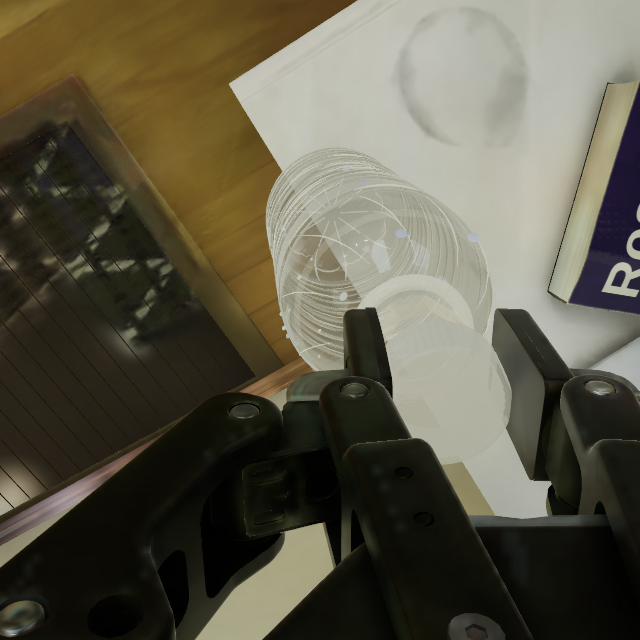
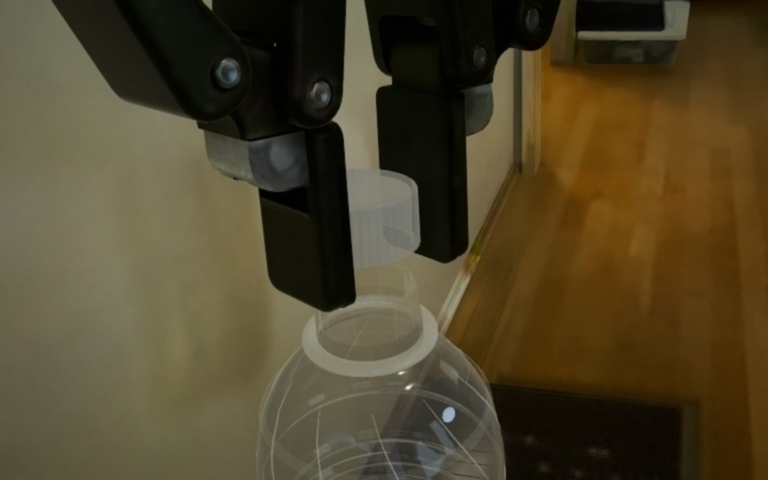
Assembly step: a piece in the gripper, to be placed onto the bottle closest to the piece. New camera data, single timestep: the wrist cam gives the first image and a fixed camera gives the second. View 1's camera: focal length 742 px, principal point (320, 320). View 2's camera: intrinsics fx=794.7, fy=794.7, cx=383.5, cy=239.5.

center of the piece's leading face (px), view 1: (435, 379)
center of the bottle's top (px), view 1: (423, 354)
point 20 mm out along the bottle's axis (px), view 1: (445, 388)
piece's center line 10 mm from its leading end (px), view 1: (442, 401)
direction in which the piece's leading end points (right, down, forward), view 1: [0.00, -0.39, 0.92]
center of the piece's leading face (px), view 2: (354, 243)
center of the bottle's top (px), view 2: (365, 285)
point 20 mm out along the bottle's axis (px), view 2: (359, 205)
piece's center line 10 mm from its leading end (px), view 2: (352, 201)
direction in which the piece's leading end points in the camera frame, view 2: [0.04, 0.93, 0.36]
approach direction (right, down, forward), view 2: [0.06, 0.88, 0.47]
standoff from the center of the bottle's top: 10 mm
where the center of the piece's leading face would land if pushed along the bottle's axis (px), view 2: (358, 282)
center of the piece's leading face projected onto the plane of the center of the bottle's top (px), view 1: (425, 362)
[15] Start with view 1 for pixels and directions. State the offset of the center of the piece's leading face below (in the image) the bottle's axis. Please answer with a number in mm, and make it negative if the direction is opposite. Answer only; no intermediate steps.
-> 2
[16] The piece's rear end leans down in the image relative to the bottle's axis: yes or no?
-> yes
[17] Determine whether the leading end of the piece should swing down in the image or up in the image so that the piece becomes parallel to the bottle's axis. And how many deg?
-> down, 4°
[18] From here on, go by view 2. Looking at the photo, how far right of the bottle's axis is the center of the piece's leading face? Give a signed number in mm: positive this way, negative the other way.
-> -2
